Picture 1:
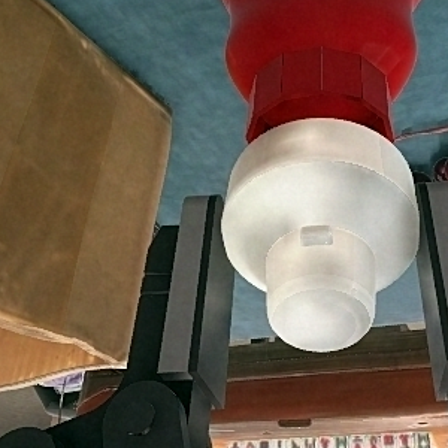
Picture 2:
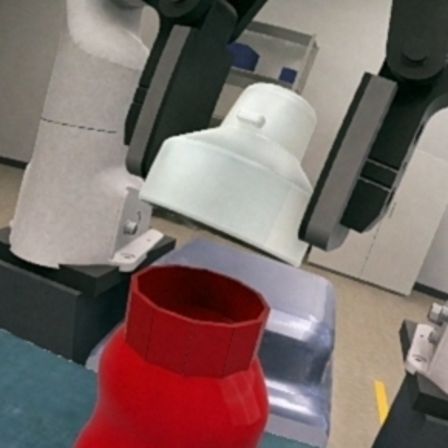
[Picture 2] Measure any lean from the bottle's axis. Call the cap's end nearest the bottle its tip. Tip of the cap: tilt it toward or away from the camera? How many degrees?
Away, 16°
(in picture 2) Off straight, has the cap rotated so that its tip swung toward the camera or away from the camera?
Toward the camera
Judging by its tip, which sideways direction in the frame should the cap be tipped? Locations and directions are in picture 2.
Right
